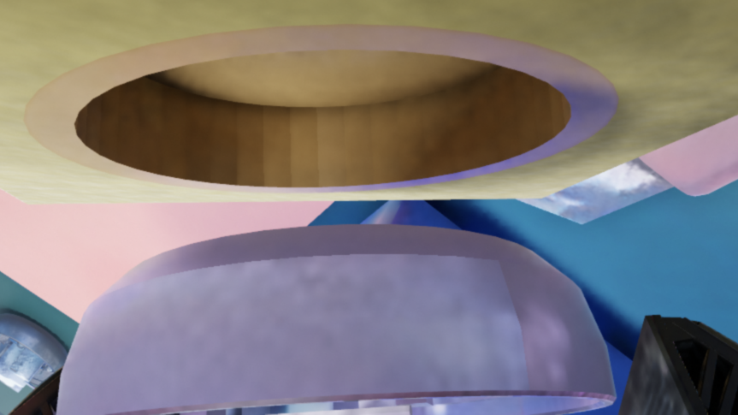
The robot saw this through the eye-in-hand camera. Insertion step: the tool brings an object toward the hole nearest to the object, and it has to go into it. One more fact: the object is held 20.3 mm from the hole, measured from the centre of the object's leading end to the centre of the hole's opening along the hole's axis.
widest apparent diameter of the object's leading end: 446 px
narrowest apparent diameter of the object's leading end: 108 px
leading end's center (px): x=335, y=289
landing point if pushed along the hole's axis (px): x=330, y=139
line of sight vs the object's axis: 77°
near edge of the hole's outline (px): x=323, y=49
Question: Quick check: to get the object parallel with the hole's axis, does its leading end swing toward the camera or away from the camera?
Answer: toward
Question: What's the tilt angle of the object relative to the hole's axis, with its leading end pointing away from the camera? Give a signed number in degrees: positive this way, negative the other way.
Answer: 10
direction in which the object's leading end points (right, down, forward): [-0.05, -0.92, 0.39]
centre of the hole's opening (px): x=327, y=141
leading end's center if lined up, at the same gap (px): x=332, y=289
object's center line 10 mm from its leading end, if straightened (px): x=338, y=368
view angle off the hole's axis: 75°
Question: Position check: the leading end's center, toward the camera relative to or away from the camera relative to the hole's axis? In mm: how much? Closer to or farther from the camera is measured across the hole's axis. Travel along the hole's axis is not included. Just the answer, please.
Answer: 0.7 mm toward
